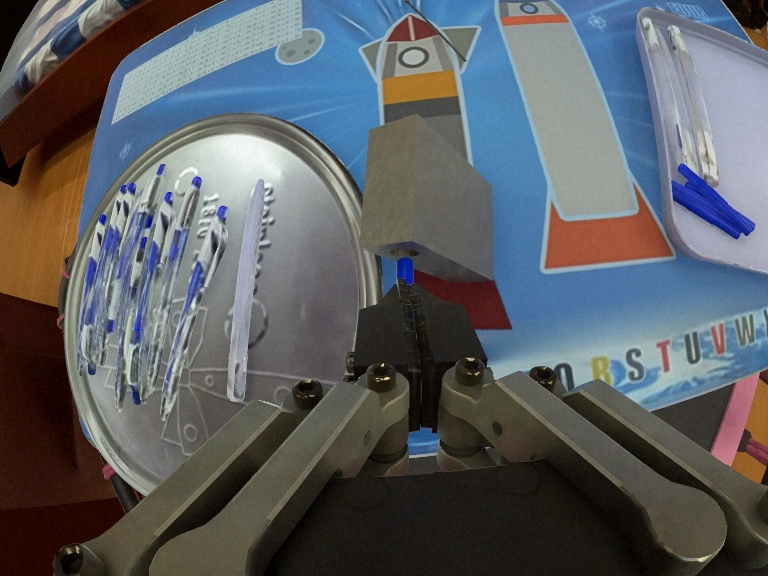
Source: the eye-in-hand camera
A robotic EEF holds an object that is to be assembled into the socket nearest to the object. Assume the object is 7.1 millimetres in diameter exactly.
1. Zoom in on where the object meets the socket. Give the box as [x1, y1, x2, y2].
[350, 220, 450, 320]
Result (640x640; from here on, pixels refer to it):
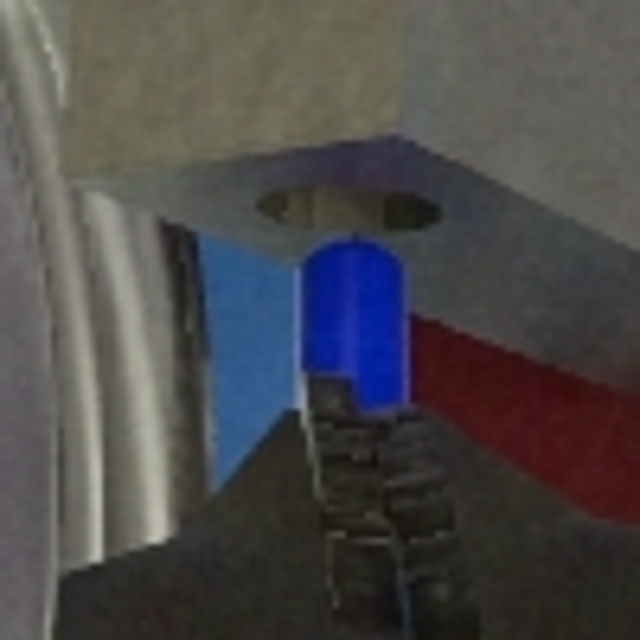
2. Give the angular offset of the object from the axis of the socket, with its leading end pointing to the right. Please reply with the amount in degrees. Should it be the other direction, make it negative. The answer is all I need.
-3.5
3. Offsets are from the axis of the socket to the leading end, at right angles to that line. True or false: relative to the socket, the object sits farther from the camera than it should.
True
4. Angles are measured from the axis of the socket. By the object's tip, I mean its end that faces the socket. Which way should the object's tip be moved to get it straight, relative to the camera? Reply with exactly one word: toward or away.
toward
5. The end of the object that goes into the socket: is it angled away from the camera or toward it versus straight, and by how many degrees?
Away from the camera, 9.9°
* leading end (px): (350, 251)
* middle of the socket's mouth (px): (349, 210)
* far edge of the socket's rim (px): (348, 233)
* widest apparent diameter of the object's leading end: 107 px
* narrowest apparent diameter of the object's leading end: 42 px
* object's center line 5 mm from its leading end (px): (351, 333)
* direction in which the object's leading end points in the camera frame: [0.01, -0.94, 0.33]
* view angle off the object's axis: 66.5 degrees
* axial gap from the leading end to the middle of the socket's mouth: 0.18 cm
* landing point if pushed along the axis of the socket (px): (352, 220)
